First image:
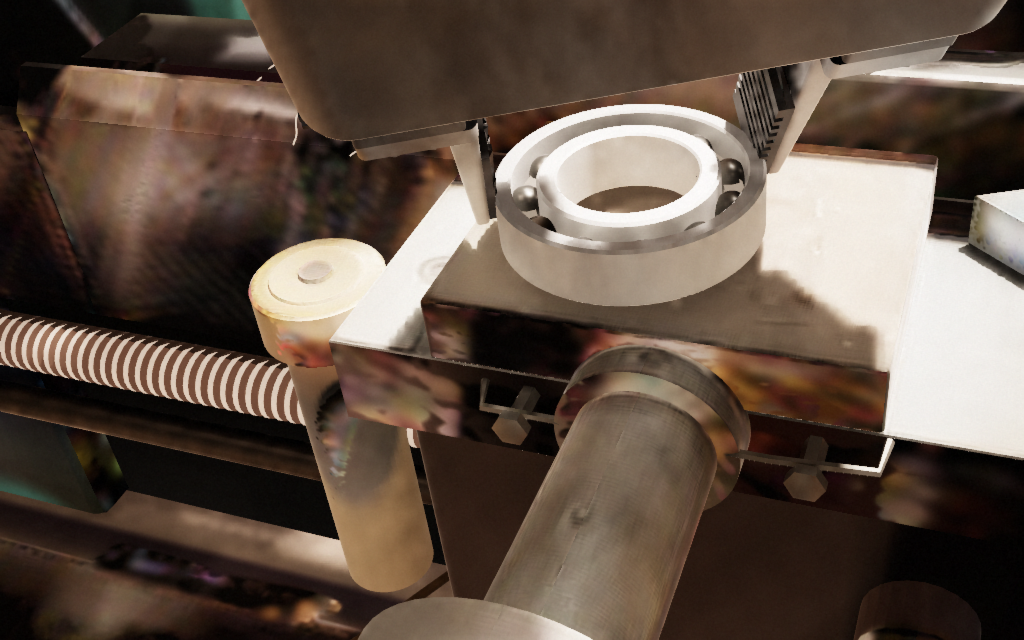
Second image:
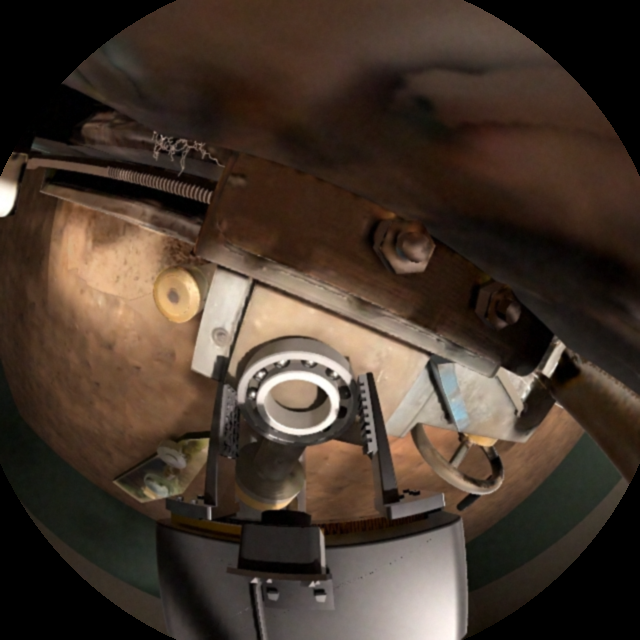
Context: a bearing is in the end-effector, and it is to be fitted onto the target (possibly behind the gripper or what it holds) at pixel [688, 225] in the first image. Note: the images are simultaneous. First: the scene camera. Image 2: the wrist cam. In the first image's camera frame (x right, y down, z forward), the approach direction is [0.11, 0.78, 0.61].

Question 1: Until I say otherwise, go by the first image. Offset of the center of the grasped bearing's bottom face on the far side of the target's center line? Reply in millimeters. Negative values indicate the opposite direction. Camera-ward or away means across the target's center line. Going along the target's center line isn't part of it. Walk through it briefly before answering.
The first image: leading end at (631, 225), target at (688, 225)
The second image: leading end at (299, 389), target at (324, 379)
Let g be the gap along the axis, d the offset away from the first image's camera, and s the offset to the right in the first image
s ≈ -15.2 mm
In the first image it looks 0.7 mm out along the axis: 0.83 g + 0.56 d + 0.02 s = 0.7
In the second image it looks 4.6 mm out along the axis: 0.54 g - 0.83 d + 0.16 s = 4.6
Solving: g = 4.8 mm, d = -5.3 mm
So: -5.3
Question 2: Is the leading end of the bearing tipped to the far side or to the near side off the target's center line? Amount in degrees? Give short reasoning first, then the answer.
Leading end at (631, 225)
10 mm back along its center line: (629, 193)
If it were straight, that would be at (629, 193)
The difference has a component of 0.4 px to the near side
At about 2.06 px/mm, that's 0.4 / 2.06 = 0.2 mm
Its rear end leans asin(0.2 / 10) = 1° that way, so its leading end points to the far side
So: Far side, 1°
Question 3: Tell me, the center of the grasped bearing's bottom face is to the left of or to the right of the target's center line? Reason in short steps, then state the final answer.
Leading end at (631, 225), target at (688, 225)
Gap along the axis ≈ 4.7 mm
Pushed straight on, it lands at (632, 239)
Its miss has a component of 57.0 px left
Scale that way ≈ 3.74 px/mm
Offset = 57.0 / 3.74 = 15.2 mm
So: Left
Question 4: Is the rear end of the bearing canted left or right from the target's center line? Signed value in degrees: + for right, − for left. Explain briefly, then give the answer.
Leading end at (631, 225)
10 mm back along its center line: (629, 193)
If it were straight, that would be at (629, 193)
The difference has a component of 0.1 px left
At about 3.85 px/mm, that's 0.1 / 3.85 = 0.0 mm
Its rear end leans asin(0.0 / 10) = 0° that way
So: 0
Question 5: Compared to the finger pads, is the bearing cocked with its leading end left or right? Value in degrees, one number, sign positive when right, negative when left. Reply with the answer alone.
0
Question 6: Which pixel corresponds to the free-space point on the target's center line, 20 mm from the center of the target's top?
(686, 161)
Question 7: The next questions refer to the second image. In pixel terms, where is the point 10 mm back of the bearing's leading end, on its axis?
(298, 399)
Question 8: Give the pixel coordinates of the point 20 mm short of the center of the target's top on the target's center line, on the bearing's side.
(326, 399)
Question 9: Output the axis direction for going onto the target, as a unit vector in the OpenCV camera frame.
[-0.03, -0.32, 0.95]
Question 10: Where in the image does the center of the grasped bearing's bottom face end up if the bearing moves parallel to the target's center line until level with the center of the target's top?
(299, 385)
